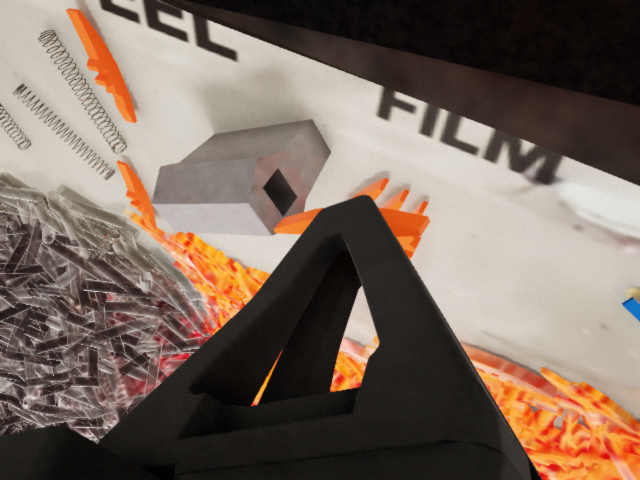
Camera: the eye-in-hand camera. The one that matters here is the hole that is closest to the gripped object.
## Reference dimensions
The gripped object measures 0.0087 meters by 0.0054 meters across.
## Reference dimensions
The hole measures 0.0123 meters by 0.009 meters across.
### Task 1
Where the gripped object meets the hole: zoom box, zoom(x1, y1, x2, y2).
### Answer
zoom(170, 160, 350, 340)
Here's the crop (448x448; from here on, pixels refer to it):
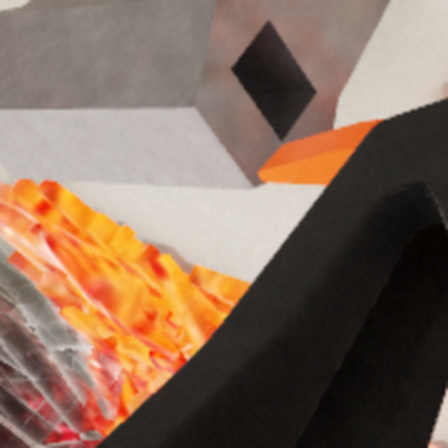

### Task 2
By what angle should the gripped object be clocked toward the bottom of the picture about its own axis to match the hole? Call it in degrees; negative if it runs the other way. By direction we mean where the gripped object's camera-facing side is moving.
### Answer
8

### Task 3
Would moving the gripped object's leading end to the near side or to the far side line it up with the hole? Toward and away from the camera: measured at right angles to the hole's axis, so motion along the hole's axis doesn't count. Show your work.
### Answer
Leading end at (272, 162), hole at (275, 81)
Gap along the axis ≈ 5.8 mm
Pushed straight in, it lands at (238, 161)
Its miss has a component of 36.8 px to the near side
Scale that way ≈ 5.89 px/mm
Offset = 36.8 / 5.89 = 6.2 mm
=> Far side

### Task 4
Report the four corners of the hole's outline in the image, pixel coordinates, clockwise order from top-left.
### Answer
(268, 19), (317, 92), (281, 142), (230, 69)

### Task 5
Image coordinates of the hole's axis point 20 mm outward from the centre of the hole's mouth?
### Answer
(399, 77)

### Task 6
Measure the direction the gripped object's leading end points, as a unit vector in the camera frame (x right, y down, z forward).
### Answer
[-0.76, -0.03, 0.65]

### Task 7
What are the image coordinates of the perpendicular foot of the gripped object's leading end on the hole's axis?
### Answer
(309, 80)
